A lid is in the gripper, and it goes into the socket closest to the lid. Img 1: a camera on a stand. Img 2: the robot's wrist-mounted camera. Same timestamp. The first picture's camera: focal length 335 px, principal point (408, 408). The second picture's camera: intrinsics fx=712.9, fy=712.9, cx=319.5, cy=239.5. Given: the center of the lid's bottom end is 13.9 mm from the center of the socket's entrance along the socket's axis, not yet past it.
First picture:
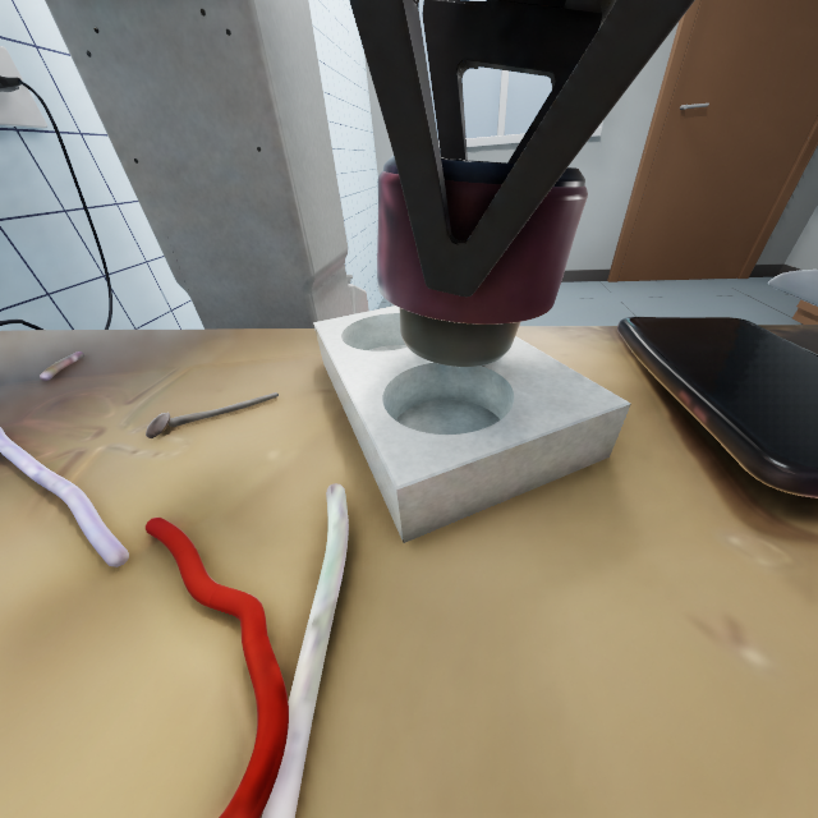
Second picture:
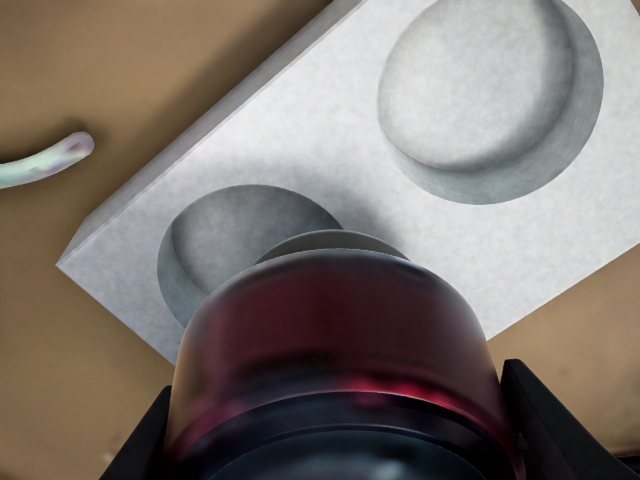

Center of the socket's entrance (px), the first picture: (447, 392)
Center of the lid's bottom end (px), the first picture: (454, 342)
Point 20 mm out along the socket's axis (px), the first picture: (447, 349)
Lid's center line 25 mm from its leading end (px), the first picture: (463, 285)
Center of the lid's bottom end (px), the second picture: (332, 301)
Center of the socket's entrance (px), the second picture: (258, 277)
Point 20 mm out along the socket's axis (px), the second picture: (253, 318)
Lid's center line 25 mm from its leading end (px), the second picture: (337, 372)
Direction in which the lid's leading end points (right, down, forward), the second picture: [-0.03, -0.57, 0.82]
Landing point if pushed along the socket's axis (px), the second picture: (330, 273)
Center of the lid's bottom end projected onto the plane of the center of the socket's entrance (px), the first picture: (454, 369)
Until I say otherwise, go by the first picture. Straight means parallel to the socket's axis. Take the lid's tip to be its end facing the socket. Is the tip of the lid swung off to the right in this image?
No.
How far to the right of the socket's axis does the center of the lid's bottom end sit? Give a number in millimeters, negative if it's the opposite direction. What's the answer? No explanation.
3.0
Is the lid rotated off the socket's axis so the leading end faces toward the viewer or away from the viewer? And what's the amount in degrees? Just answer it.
1 degree away
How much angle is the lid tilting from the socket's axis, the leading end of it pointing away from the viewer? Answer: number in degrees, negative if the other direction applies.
1
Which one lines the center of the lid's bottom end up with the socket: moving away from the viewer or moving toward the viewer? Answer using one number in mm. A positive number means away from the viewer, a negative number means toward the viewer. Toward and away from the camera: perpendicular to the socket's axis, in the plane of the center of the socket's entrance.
-19.5
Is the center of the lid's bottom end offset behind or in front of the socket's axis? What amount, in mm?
19.5 mm behind
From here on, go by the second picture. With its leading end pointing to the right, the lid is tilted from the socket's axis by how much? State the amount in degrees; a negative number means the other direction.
-1
